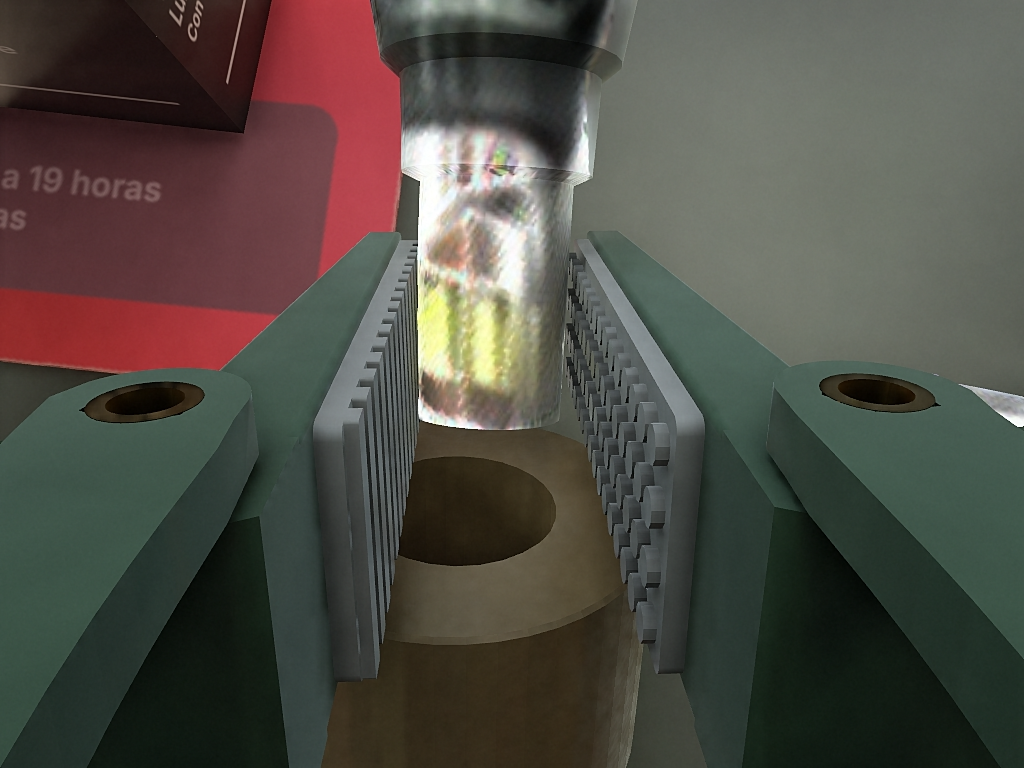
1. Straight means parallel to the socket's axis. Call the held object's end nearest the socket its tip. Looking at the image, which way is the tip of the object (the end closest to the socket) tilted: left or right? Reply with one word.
left
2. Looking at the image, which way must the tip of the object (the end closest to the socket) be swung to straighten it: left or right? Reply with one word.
right
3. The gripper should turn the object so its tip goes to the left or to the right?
So the tip goes to the right.
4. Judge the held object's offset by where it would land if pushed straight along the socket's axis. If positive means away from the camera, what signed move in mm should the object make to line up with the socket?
-7.5 mm
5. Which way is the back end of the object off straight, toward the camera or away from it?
Away from the camera, by 17°.
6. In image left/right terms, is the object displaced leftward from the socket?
No
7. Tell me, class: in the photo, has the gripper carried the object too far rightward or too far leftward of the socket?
It has carried it too far rightward.
